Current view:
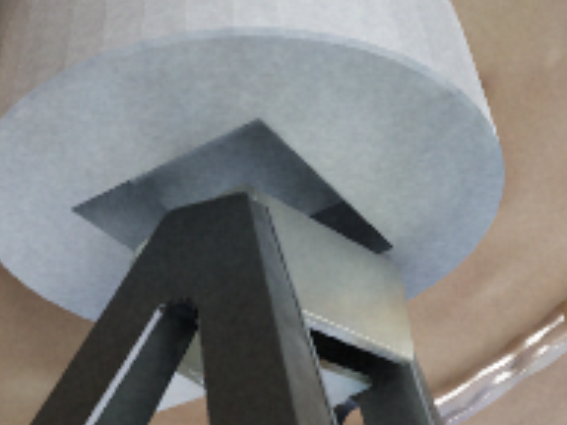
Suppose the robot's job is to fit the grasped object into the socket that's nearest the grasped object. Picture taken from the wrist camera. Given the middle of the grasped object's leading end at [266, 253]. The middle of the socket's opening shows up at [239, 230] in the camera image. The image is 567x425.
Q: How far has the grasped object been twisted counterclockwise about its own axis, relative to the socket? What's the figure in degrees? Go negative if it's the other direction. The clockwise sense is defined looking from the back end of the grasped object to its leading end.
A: +11

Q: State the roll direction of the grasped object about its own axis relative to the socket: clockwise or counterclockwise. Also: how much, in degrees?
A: Counterclockwise, 11°

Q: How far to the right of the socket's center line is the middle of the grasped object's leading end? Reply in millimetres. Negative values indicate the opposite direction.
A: +3.8

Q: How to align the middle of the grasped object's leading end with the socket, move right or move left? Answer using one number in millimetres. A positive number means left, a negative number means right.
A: +3.8

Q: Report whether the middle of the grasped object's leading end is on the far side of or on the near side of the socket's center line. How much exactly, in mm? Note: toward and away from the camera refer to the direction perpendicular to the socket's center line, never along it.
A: Far side, 5.5 mm

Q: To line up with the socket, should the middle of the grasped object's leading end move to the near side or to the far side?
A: Near side
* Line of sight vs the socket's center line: 57°
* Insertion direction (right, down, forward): [0.01, -0.75, 0.67]
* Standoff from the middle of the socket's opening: 0.7 mm
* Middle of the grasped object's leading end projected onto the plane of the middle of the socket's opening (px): [266, 249]
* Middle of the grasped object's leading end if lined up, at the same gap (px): [240, 234]
